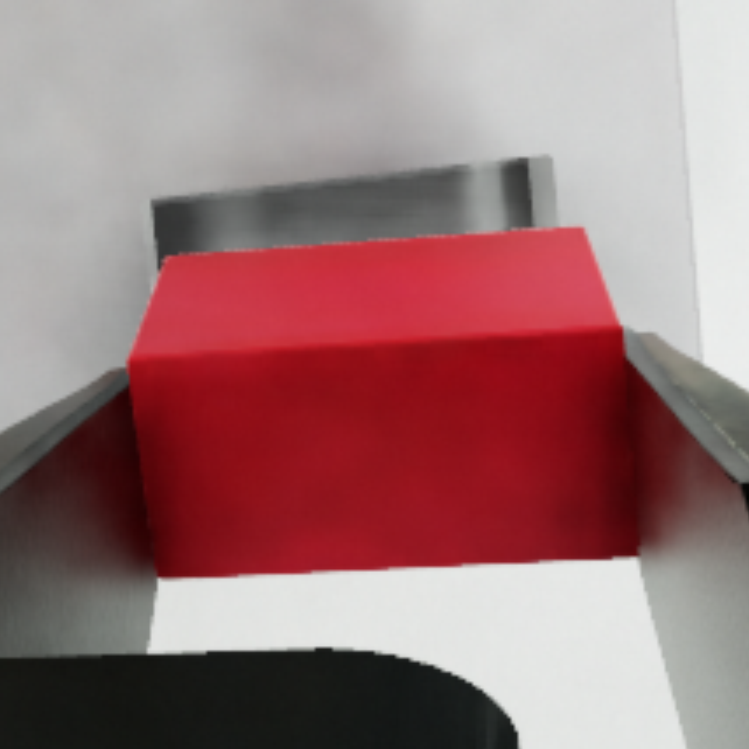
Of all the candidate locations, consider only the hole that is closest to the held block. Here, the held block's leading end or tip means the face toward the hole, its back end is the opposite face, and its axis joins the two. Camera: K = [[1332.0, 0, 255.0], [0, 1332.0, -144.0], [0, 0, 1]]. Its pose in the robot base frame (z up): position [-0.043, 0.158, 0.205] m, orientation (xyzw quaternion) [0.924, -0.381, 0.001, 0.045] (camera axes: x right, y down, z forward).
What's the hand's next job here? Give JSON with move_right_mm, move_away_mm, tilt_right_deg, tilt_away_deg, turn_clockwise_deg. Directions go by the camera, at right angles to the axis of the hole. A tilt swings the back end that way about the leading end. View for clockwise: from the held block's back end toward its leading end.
{"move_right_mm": -1.0, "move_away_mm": -2.2, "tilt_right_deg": 8, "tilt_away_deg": -1, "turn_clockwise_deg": 1}

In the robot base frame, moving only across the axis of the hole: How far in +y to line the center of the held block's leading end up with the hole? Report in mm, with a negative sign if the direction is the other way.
2.4

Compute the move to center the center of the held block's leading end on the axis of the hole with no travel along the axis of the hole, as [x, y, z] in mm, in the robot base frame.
[0.2, 2.4, 0.0]

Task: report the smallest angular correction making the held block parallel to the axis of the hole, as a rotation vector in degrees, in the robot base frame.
[3, 7, 0]

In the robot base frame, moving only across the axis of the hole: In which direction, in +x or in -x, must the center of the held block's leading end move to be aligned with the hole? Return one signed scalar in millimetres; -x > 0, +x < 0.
-0.2

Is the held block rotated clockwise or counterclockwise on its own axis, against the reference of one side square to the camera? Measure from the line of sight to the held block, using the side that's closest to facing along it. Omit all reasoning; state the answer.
counterclockwise

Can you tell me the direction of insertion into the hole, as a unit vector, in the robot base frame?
[0.00, 0.00, -1.00]

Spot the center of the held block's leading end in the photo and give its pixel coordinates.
(382, 337)

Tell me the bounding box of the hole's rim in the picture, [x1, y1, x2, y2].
[140, 154, 570, 409]

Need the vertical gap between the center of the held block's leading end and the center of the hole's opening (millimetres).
12.1

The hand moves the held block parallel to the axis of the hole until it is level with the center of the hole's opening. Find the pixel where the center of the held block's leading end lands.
(369, 295)

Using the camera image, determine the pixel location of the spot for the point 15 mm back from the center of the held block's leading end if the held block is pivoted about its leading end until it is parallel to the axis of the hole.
(400, 398)

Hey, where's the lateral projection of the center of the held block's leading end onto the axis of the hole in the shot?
(369, 322)
